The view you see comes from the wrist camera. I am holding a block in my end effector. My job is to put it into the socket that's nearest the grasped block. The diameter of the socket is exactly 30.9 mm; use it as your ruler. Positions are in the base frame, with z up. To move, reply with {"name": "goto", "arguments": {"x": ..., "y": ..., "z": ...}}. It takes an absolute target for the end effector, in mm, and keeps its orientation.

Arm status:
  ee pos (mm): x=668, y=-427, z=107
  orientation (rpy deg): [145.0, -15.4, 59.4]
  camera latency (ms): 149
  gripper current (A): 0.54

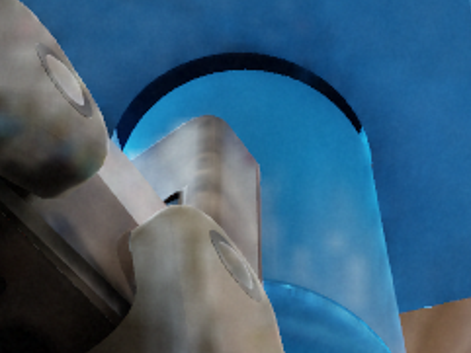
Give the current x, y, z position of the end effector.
x=668, y=-427, z=107
